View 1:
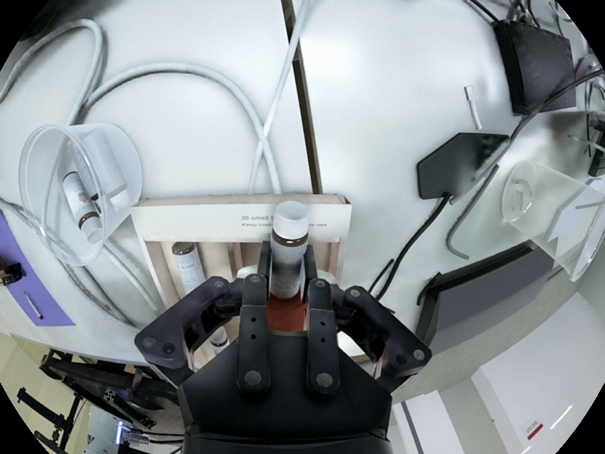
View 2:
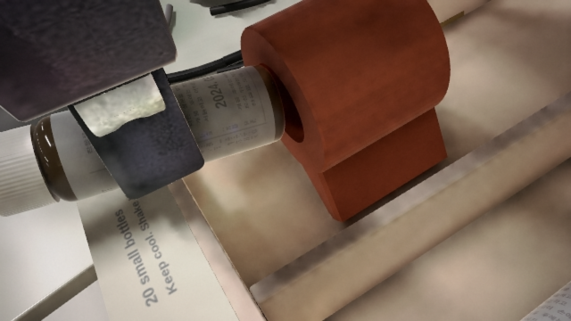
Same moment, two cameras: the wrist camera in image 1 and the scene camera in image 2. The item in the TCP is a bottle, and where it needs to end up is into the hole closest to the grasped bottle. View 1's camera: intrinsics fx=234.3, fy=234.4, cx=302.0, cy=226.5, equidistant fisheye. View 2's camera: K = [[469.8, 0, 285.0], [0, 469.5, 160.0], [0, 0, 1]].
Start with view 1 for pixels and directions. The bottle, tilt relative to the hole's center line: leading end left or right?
Left
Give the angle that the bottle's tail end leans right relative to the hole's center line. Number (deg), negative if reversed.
5
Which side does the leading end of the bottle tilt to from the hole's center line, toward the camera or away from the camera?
Away
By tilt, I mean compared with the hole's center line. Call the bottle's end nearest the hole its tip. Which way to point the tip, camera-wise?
Toward the camera.
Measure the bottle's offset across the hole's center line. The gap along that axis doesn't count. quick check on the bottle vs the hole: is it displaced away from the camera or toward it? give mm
toward the camera, 2.3 mm
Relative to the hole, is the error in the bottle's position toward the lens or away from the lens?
Toward the lens
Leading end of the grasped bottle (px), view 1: x=283, y=288
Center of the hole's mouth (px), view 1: x=284, y=288
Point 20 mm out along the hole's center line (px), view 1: x=283, y=270
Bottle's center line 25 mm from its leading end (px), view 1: x=285, y=268
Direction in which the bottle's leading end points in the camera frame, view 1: [-0.12, 0.77, 0.63]
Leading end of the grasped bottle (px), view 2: x=271, y=102
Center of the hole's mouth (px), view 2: x=280, y=103
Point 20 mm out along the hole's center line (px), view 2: x=222, y=134
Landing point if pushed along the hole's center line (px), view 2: x=278, y=98
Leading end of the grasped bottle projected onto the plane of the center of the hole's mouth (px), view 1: x=283, y=290
